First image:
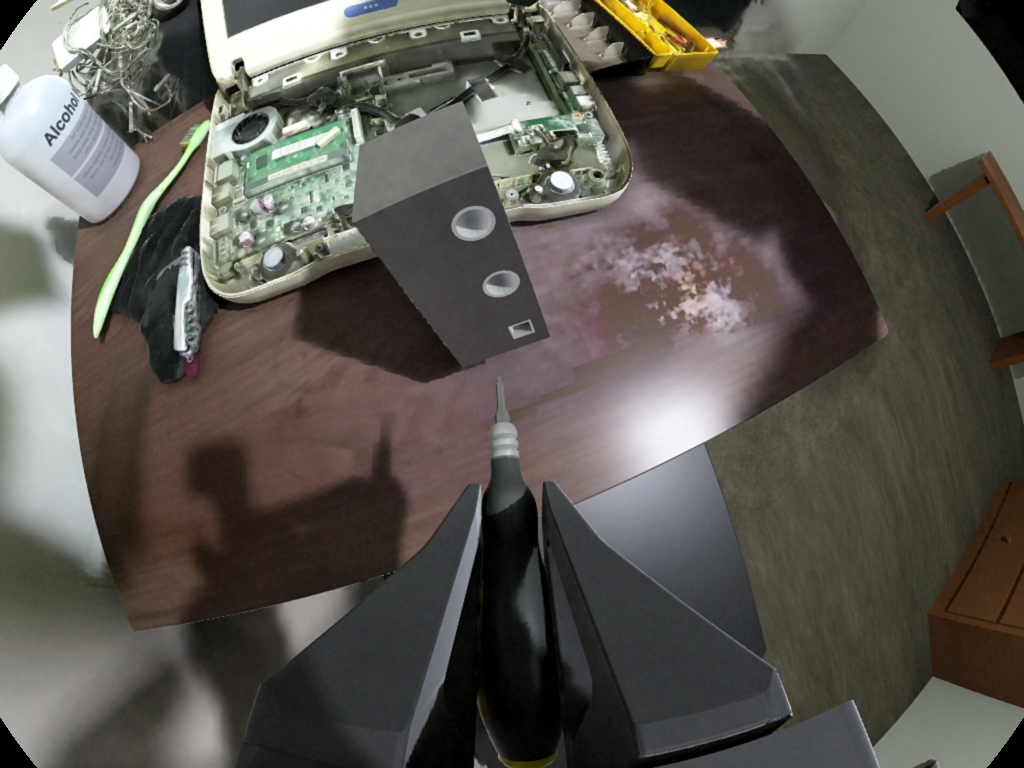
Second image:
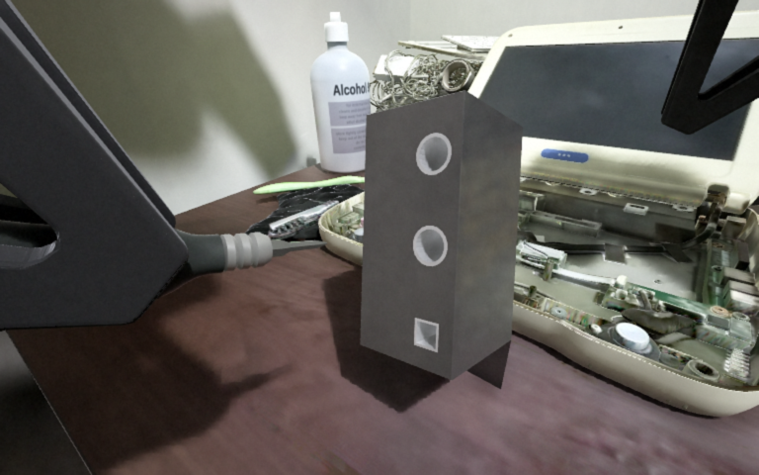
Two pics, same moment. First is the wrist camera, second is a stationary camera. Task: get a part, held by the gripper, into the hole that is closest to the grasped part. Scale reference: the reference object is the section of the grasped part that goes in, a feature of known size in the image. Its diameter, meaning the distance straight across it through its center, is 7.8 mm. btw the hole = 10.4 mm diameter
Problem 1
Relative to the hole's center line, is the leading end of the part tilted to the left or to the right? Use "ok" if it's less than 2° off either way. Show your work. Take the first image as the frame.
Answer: Leading end at (499, 376)
50 mm back along its center line: (511, 554)
If it were straight, that would be at (542, 548)
The difference has a component of 32.1 px to the left
At about 4.01 px/mm, that's 32.1 / 4.01 = 8.0 mm
Its back end leans asin(8.0 / 50) = 9° that way, so its leading end points to the right
Answer: right

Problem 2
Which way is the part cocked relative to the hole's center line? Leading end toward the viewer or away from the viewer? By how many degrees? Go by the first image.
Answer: 5° toward

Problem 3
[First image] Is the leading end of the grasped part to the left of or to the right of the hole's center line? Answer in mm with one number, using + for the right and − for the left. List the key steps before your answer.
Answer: Leading end at (499, 376), hole at (501, 284)
Gap along the axis ≈ 35.0 mm
Pushed straight in, it lands at (477, 289)
Its miss has a component of 24.0 px to the left
Scale that way ≈ 2.98 px/mm
Offset = 24.0 / 2.98 = 8.1 mm
Answer: -8.1
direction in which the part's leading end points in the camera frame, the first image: [-0.07, -0.91, 0.41]
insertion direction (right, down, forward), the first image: [-0.22, -0.84, 0.49]
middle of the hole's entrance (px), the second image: (429, 245)
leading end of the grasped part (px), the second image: (326, 243)
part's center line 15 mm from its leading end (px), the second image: (267, 248)
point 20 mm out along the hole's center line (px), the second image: (388, 249)
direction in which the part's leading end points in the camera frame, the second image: [0.78, -0.07, 0.62]
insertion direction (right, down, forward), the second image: [0.66, -0.03, 0.75]
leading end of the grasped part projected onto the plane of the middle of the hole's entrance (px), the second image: (409, 239)
